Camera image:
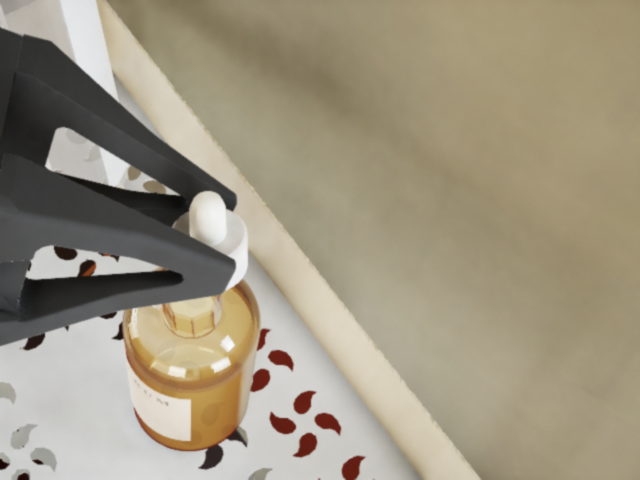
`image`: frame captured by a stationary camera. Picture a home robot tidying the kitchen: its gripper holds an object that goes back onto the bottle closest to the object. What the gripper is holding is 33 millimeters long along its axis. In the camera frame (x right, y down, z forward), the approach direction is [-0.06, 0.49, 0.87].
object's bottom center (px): [209, 263]
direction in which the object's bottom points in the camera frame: [0.00, 0.65, 0.76]
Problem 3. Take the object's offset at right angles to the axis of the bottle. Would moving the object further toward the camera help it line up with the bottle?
No
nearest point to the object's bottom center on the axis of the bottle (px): [188, 262]
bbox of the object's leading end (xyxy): [170, 234, 247, 294]
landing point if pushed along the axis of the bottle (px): [210, 295]
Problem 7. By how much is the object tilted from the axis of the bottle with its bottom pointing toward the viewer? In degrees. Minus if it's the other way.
11
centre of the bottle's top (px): [191, 294]
